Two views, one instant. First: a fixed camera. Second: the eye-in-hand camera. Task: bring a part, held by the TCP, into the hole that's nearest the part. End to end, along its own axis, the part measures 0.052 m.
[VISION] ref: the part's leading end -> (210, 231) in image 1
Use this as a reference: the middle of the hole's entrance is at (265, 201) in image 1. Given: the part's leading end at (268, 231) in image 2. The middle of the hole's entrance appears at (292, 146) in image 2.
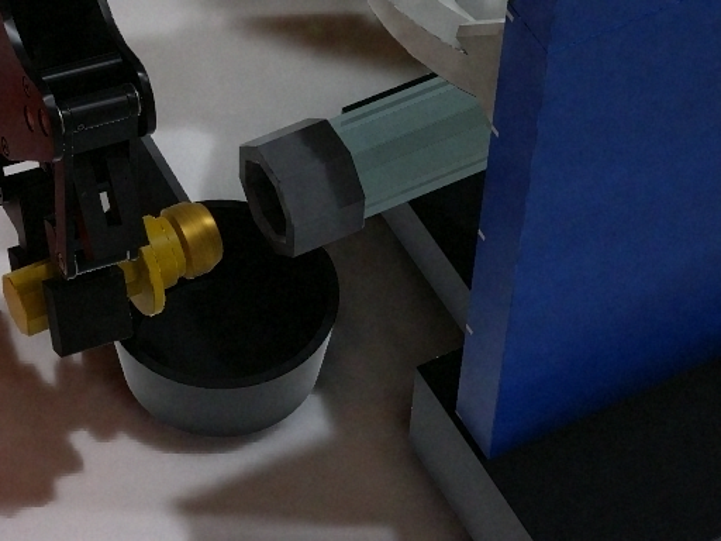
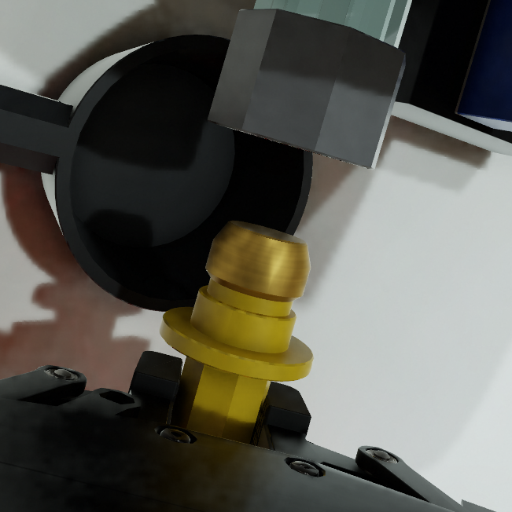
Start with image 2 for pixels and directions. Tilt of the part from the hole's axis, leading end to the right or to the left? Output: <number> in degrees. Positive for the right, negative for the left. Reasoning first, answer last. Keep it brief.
Leading end at (268, 231)
30 mm back along its center line: (222, 392)
If it were straight, that would be at (221, 390)
The difference has a component of 1.8 px to the right
At about 5.56 px/mm, that's 1.8 / 5.56 = 0.3 mm
Its tail end leans asin(0.3 / 30) = 1° that way, so its leading end points to the left
Answer: -1

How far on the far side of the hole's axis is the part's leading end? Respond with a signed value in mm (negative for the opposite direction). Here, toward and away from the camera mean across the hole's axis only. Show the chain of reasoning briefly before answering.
Image 2: leading end at (268, 231), hole at (292, 146)
Image 1: leading end at (210, 231), hole at (265, 201)
Let g be the gap along the axis, d the offset away from image 2's camera, and s the offset to the right in image 2
s ≈ 0.2 mm
In image 2 it looks 15.9 mm out along the axis: 1.0 g = 15.9
In image 1 it looks 1.7 mm across the axis (down is positive): 0.94 d + 0.34 s = 1.7
Solving: g = 15.9 mm, d = 1.7 mm
Answer: +1.7

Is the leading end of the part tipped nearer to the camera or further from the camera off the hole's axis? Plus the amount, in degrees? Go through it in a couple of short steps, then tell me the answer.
Leading end at (268, 231)
30 mm back along its center line: (222, 392)
If it were straight, that would be at (221, 390)
The difference has a component of 1.3 px nearer to the camera
At about 2.04 px/mm, that's 1.3 / 2.04 = 0.6 mm
Its tail end leans asin(0.6 / 30) = 1° that way, so its leading end points further from the camera
Answer: 1 degree further

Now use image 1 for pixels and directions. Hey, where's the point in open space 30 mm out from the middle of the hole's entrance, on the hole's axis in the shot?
(156, 245)

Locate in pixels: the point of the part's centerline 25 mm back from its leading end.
(117, 266)

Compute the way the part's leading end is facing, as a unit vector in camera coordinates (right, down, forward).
[0.87, -0.35, 0.34]

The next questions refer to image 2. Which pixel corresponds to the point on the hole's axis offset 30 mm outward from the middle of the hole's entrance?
(244, 308)

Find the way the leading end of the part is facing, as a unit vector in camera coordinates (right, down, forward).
[0.27, -0.96, -0.01]

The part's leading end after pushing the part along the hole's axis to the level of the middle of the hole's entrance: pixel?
(293, 146)

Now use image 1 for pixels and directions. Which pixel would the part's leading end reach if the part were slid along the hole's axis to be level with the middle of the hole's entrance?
(267, 208)

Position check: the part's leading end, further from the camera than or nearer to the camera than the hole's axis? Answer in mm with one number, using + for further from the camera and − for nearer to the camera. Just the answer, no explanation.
+0.5

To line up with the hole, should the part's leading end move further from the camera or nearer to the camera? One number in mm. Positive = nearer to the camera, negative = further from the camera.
+0.5
